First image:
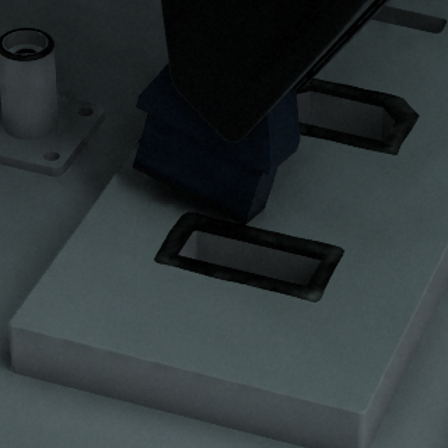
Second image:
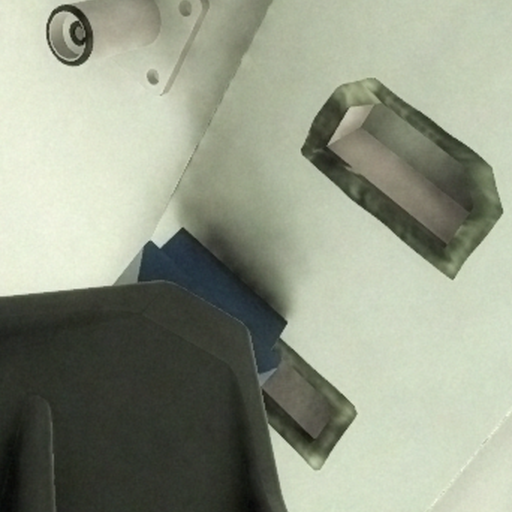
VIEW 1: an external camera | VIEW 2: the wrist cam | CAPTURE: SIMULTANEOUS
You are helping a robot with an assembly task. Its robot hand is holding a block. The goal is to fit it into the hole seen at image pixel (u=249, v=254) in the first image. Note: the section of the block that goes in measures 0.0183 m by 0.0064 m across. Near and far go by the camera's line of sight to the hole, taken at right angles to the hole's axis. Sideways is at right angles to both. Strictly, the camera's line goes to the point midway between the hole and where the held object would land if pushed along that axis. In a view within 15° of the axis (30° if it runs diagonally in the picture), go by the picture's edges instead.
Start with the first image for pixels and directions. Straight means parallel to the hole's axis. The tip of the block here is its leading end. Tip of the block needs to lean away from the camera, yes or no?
Yes

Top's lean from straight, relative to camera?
4° away from the camera.

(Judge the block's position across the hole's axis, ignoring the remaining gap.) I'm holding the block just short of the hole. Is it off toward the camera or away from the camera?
It's off away from the camera.

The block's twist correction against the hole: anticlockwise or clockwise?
The twist correction is anticlockwise.

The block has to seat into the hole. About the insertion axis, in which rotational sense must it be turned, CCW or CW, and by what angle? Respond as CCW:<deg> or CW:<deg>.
CCW:7

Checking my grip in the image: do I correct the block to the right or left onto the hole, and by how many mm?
Right, 7.0 mm

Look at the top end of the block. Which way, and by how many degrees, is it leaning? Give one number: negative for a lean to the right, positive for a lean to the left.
-15°

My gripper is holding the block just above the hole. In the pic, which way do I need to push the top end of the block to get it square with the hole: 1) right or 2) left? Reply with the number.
2

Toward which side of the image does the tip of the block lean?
Left
